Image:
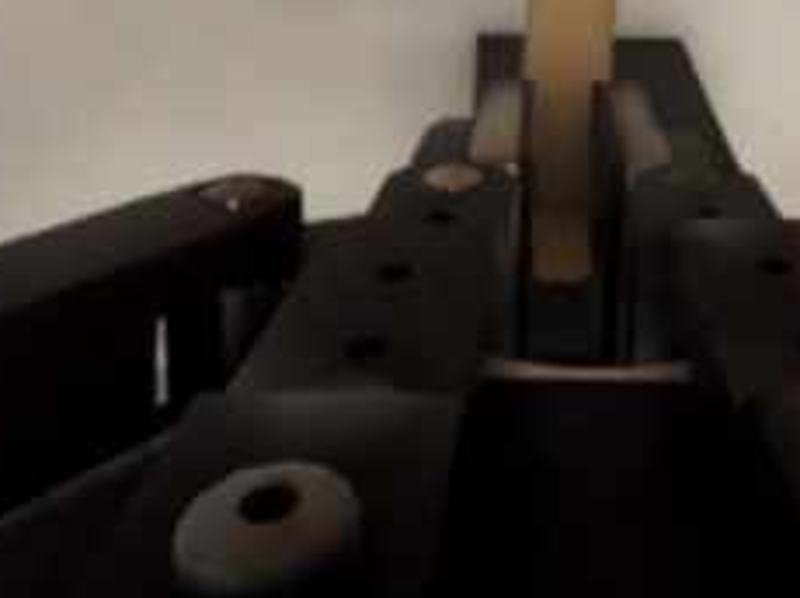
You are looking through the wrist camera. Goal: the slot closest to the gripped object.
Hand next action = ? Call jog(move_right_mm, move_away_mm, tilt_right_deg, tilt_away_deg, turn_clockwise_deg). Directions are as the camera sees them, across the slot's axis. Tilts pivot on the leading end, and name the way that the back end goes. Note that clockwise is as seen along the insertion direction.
jog(3.3, -4.7, 1, -1, -4)
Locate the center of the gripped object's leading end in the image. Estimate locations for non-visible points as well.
[559, 279]
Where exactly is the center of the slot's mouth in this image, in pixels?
[577, 366]
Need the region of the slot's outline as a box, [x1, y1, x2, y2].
[529, 355, 626, 377]
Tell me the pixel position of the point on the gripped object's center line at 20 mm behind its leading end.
[565, 151]
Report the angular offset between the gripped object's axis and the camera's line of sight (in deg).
56°
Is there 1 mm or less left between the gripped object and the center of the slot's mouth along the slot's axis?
no
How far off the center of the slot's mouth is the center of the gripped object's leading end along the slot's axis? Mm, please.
11 mm
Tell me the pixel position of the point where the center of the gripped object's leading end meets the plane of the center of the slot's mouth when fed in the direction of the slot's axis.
[555, 342]
